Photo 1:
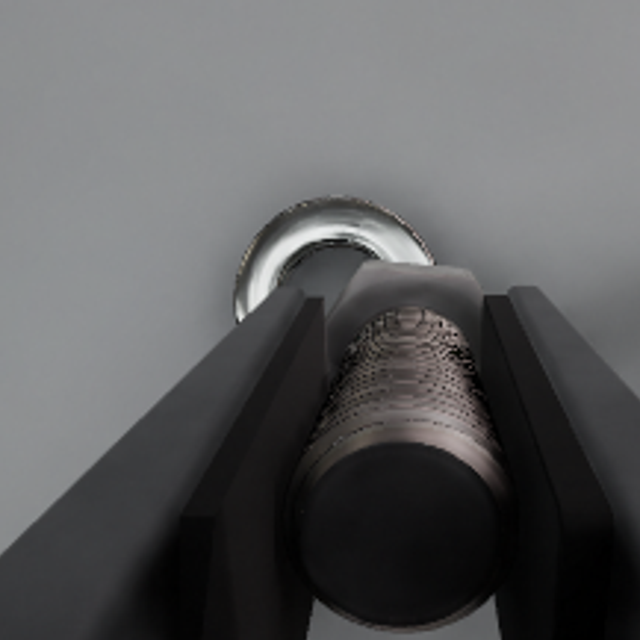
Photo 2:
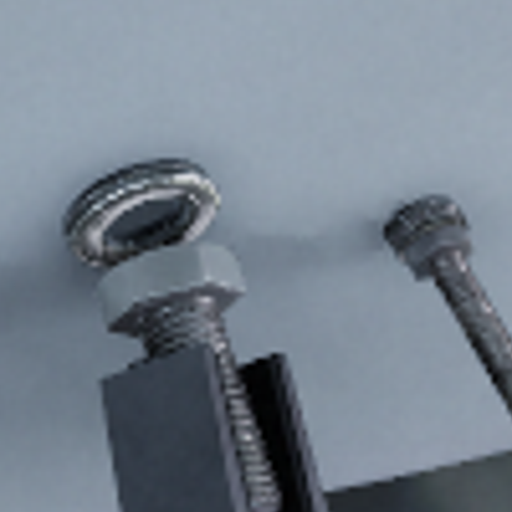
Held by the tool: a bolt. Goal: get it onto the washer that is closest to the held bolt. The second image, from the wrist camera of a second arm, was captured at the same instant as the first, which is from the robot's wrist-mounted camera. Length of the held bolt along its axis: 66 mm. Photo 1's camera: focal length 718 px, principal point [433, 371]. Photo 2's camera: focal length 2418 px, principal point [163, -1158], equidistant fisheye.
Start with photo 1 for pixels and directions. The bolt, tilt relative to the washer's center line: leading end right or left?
left

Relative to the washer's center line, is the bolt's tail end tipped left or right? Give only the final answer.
right

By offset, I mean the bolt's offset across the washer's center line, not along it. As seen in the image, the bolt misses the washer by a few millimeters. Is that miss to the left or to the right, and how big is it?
To the right, 13 mm

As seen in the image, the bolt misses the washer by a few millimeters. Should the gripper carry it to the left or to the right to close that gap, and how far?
To the left, 13 mm

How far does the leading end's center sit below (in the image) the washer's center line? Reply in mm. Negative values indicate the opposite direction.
8

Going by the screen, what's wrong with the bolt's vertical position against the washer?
It's low

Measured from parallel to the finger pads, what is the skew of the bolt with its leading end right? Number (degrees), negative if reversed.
0

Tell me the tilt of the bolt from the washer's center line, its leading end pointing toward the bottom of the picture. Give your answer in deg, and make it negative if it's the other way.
-10

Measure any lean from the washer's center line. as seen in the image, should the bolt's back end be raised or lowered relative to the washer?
it should be raised.
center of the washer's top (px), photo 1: [336, 302]
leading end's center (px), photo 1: [410, 352]
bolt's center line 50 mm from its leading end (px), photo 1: [405, 462]
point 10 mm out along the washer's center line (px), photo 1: [324, 300]
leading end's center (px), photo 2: [162, 267]
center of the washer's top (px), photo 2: [147, 225]
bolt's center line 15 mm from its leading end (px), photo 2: [180, 323]
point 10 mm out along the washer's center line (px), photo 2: [162, 258]
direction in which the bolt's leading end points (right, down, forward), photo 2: [-0.27, -0.56, 0.79]
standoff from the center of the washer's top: 4 mm
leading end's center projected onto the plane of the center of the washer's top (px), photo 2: [156, 255]
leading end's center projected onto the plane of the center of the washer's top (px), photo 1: [412, 352]

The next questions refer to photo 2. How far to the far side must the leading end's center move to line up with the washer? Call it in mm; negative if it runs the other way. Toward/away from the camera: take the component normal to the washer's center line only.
-15

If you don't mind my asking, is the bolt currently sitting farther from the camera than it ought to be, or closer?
farther
